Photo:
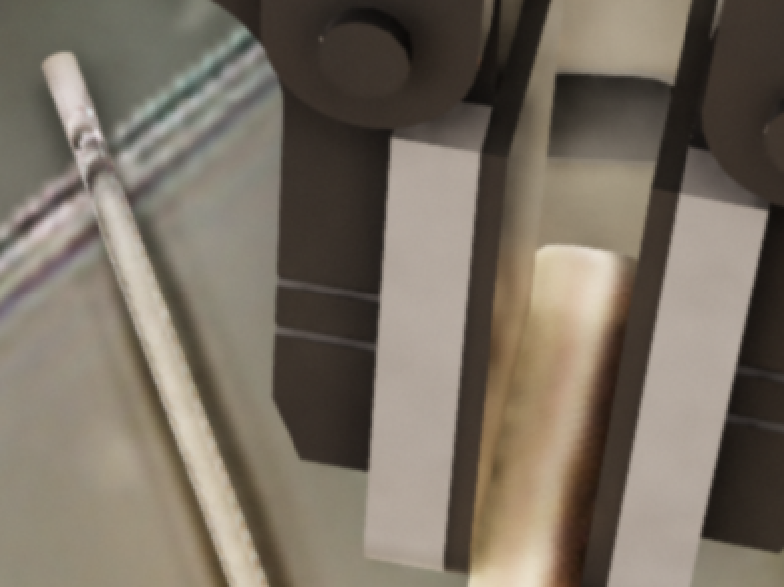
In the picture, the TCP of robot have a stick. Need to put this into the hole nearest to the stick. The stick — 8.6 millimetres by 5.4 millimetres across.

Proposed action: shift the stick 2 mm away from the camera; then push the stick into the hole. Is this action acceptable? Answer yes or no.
No. Tilt the stick's tail end 7.2° right, pivoting on its leading end. Then make that move, and push it straight in.
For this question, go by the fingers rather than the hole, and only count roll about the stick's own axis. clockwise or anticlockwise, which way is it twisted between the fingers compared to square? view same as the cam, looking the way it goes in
anticlockwise
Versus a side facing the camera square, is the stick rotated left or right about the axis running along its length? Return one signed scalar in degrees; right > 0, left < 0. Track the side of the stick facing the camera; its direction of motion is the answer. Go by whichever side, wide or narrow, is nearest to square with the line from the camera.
-5.4
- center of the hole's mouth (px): (598, 117)
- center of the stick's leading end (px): (594, 268)
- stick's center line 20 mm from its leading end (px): (542, 499)
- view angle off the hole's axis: 47.2°
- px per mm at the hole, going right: 14.0
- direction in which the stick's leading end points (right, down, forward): [0.18, -0.73, 0.66]
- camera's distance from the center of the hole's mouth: 24.1 cm
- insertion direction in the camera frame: [0.06, -0.75, 0.65]
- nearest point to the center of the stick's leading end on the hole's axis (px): (589, 285)
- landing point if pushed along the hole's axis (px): (603, 100)
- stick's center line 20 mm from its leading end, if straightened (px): (581, 507)
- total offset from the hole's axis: 2 mm
